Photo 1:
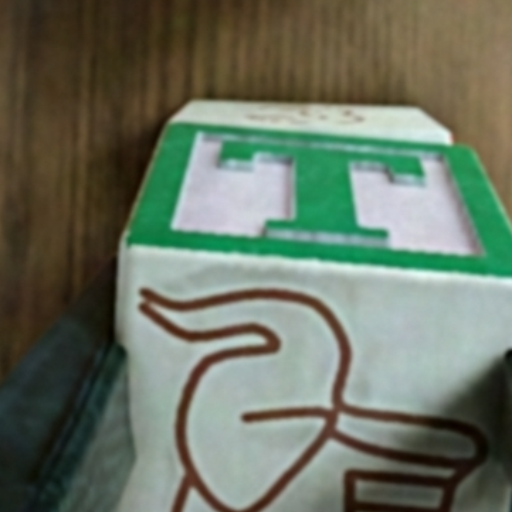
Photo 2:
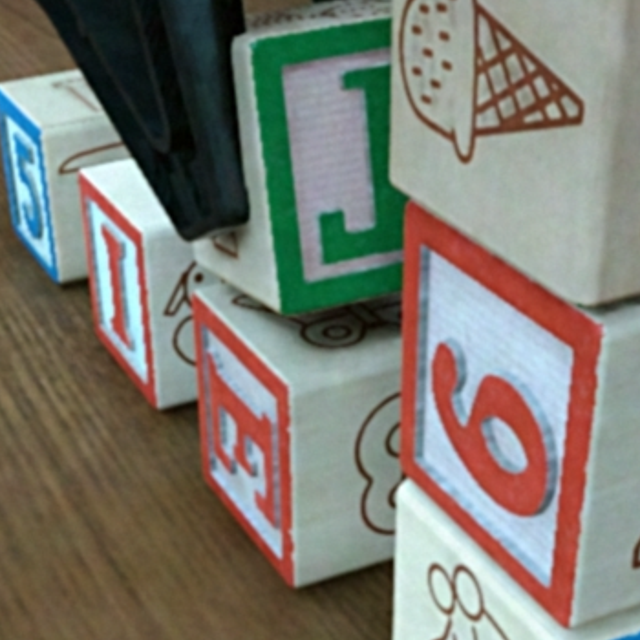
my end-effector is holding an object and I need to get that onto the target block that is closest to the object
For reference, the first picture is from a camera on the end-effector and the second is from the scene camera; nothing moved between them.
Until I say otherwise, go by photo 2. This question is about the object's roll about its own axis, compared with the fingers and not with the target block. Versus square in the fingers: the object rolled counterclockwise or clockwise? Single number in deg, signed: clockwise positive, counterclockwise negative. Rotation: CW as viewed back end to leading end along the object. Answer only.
+6
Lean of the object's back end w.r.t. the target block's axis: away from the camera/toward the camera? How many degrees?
Away, 10°
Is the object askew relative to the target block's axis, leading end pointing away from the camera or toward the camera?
Toward
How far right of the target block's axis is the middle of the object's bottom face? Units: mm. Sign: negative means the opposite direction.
+0.3
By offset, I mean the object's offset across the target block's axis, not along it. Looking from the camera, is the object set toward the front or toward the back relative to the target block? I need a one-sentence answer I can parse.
It is set toward the front.
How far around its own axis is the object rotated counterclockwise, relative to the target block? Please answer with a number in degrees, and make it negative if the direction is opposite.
-3
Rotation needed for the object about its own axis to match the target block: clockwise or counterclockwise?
Counterclockwise
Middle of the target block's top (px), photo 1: (303, 272)
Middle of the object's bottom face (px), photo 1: (306, 277)
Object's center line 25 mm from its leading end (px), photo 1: (310, 420)
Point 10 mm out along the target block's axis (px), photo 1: (305, 298)
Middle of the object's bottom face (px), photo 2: (347, 268)
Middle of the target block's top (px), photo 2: (345, 305)
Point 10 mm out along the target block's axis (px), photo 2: (345, 230)
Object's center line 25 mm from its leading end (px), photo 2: (326, 56)
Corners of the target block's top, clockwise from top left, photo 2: (187, 286), (393, 239), (515, 326), (286, 385)
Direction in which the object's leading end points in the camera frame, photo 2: [0.13, 0.91, 0.39]
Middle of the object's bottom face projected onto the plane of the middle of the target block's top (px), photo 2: (347, 308)
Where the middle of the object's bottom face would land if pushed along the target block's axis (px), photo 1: (305, 264)
